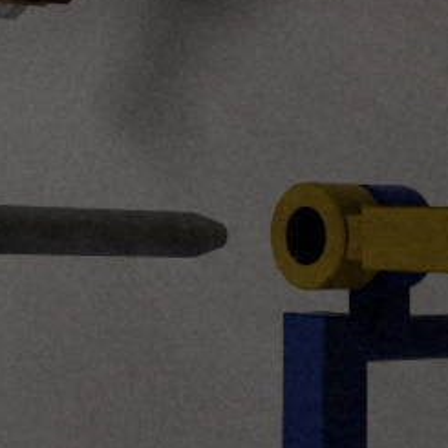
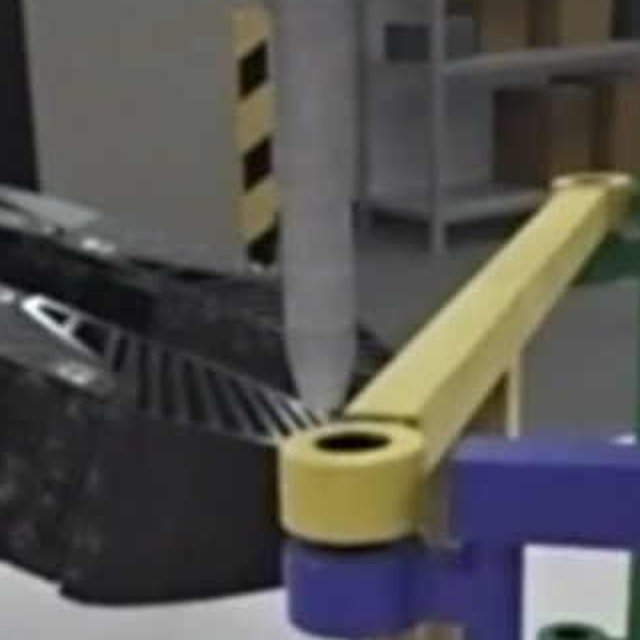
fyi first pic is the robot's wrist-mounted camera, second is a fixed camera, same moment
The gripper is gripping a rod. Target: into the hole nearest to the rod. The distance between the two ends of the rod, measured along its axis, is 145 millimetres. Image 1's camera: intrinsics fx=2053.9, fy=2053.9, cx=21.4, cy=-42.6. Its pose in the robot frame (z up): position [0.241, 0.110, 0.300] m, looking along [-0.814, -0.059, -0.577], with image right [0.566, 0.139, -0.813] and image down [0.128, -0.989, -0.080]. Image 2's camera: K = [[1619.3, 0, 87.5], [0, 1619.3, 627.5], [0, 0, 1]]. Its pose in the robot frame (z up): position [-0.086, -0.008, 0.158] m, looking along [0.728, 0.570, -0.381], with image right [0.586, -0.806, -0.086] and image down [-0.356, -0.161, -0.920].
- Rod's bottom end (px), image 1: [218, 235]
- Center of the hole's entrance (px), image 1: [305, 235]
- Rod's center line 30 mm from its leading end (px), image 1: [39, 230]
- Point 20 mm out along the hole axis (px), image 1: [187, 235]
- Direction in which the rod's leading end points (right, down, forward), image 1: [0.80, 0.10, 0.60]
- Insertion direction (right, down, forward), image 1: [0.81, 0.08, 0.58]
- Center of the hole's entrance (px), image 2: [352, 442]
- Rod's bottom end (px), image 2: [323, 407]
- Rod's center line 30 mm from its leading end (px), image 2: [309, 54]
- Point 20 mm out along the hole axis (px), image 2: [347, 232]
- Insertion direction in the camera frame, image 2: [0.09, 0.92, 0.38]
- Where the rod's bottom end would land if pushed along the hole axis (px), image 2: [325, 473]
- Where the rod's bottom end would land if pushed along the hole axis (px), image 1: [253, 235]
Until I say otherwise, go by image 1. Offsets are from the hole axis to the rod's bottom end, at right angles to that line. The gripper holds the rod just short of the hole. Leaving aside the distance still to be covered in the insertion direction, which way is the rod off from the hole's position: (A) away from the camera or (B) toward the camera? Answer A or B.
A
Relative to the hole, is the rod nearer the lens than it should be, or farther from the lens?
Farther
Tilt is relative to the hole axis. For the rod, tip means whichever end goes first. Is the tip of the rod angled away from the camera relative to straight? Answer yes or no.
yes
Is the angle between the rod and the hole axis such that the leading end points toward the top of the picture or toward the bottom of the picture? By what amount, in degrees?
Down, 1°
